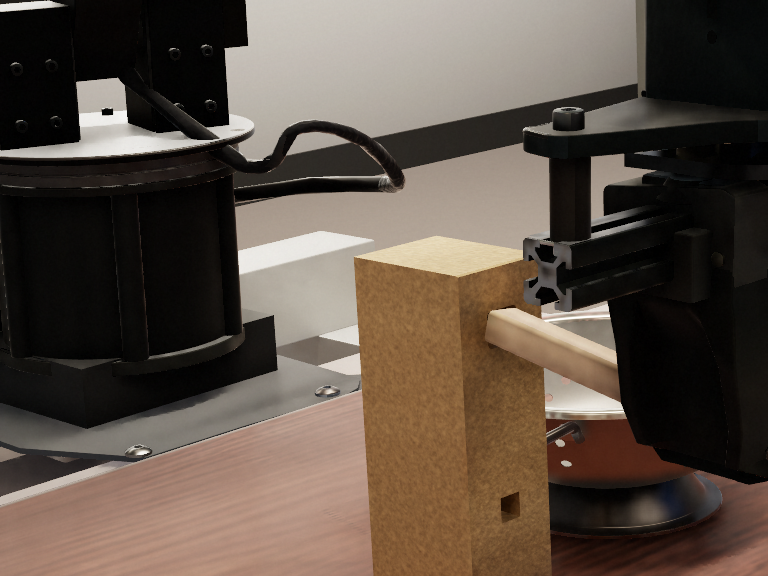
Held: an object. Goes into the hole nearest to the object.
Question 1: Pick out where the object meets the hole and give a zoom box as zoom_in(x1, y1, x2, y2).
zoom_in(420, 230, 610, 420)
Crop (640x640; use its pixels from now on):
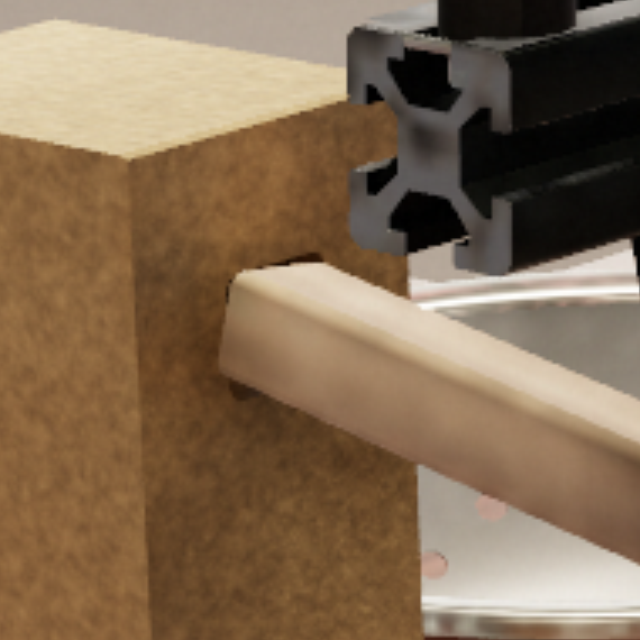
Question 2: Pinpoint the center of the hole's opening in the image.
[277, 326]
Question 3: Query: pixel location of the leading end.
[263, 314]
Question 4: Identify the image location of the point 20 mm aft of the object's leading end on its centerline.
[515, 423]
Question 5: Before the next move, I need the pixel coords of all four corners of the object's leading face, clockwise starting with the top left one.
[227, 267], [316, 255], [299, 361], [210, 375]
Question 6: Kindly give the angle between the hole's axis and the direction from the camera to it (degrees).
47.1°
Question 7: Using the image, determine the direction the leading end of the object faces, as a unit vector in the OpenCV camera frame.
[-0.67, -0.29, 0.69]
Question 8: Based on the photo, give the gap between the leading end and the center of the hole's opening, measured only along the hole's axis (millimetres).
1 mm
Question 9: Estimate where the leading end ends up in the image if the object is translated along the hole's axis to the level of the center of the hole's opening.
[254, 312]
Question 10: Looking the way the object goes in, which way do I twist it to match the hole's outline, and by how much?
Counterclockwise, 6.6°
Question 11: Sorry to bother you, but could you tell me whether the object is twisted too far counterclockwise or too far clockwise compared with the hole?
Clockwise
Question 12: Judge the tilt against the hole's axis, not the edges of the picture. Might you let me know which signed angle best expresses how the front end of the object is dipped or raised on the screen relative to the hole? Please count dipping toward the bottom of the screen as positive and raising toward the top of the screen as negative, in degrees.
-8.7°
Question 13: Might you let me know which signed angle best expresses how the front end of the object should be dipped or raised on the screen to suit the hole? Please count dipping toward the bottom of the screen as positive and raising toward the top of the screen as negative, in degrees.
+8.7°
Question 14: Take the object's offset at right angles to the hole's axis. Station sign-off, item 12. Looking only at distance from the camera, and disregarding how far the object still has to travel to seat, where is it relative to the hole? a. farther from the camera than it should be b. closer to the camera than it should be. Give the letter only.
b
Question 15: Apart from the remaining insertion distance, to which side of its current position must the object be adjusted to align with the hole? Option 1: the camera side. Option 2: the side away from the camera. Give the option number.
2
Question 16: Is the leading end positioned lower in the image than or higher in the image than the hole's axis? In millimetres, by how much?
0 mm
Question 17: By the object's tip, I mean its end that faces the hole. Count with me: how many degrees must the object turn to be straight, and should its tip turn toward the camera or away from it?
2.5 degrees, away from the camera.
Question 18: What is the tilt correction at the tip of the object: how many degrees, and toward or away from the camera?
2.5° away from the camera
